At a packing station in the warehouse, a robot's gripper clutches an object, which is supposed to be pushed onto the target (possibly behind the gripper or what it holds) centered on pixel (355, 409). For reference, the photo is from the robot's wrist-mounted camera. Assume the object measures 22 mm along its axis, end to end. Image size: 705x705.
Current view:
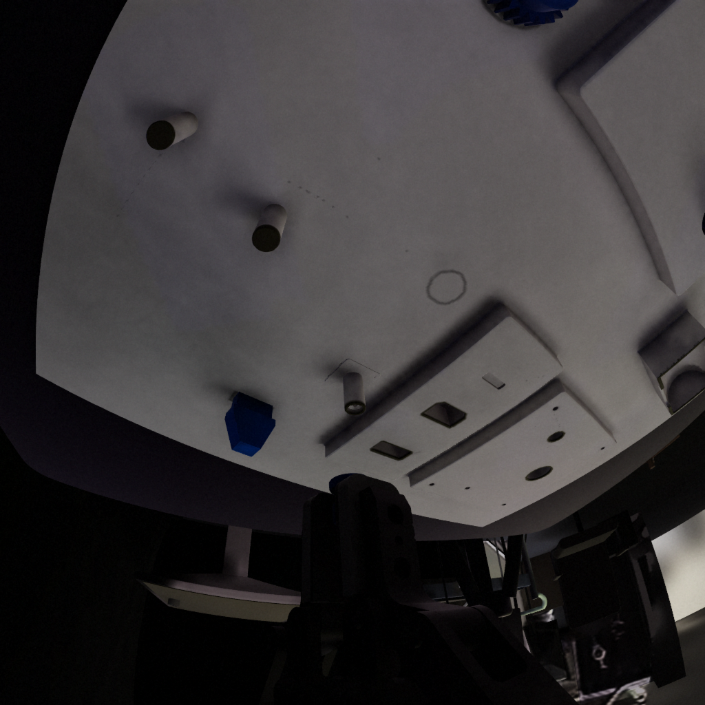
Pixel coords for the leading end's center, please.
[349, 480]

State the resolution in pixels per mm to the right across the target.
2.5

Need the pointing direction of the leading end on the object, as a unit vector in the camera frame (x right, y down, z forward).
[-0.09, -0.73, 0.68]

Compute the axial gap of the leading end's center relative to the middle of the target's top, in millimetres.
31.0 mm

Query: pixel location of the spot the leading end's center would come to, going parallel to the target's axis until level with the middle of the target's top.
[345, 409]

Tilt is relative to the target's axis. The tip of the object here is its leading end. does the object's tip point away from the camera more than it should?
no

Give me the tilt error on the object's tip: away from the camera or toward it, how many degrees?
Toward the camera, 3°
